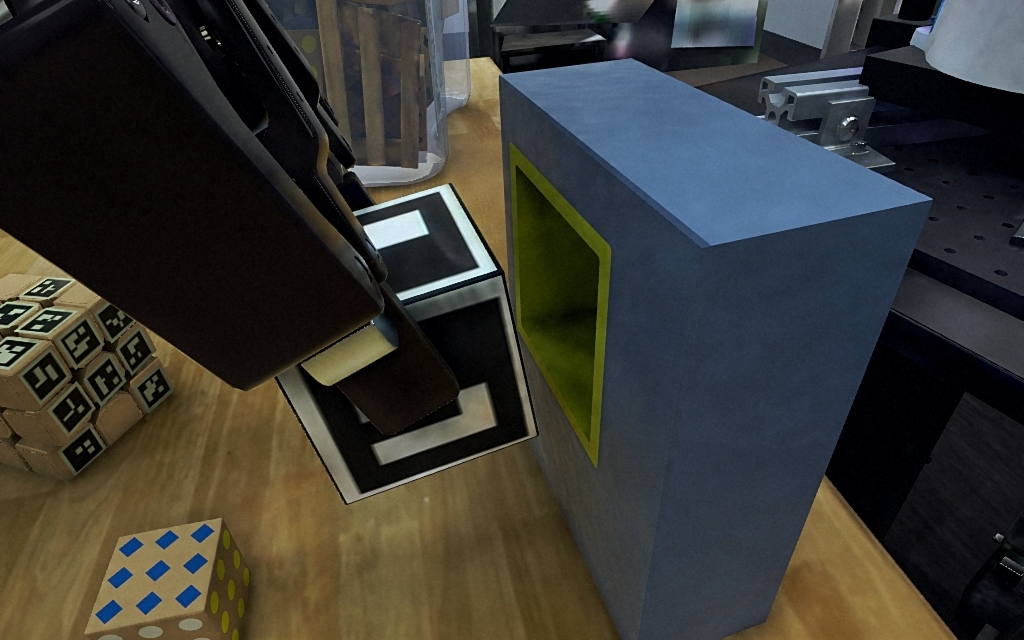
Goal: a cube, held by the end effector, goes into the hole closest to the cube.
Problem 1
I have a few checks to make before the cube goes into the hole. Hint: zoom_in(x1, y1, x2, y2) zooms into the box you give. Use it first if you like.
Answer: zoom_in(270, 110, 740, 580)
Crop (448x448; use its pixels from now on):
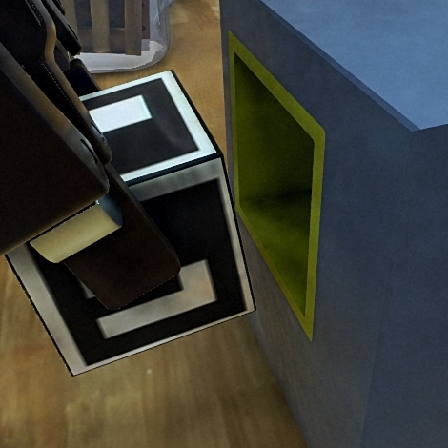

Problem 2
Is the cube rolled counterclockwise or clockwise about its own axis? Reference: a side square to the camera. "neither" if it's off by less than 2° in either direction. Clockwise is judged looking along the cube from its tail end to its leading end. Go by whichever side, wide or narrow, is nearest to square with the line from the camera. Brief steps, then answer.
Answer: Across its leading end, its midline runs from [195, 104] to [230, 253]
Square to the camera, that would run from [185, 97] to [243, 273]
So it's rolled about 35° clockwise
=> clockwise

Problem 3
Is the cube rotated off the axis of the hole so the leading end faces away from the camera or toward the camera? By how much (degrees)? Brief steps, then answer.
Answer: If it were straight, the cube would be seen about 78° from end-on
It's seen about 83° from end-on
Its tail end leans 83 - 78 = 5° away from the camera, so its leading end points toward the camera
=> toward, 5°

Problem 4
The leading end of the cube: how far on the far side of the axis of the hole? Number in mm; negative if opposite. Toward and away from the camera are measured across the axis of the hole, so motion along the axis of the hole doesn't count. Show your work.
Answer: Leading end at [214, 185], hole at [268, 180]
Gap along the axis ≈ 14.7 mm
Pushed straight in, it lands at [259, 176]
Its miss has a component of 7.6 px away from the camera
Scale that way ≈ 0.96 px/mm
Offset = 7.6 / 0.96 = 7.9 mm
=> 7.9

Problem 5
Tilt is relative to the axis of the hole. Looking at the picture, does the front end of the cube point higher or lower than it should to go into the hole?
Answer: higher

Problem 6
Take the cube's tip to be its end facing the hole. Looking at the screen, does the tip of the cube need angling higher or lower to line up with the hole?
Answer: Lower
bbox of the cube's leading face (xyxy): [173, 67, 258, 311]
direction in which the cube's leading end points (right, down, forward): [0.94, -0.31, 0.14]
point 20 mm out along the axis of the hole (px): [203, 194]
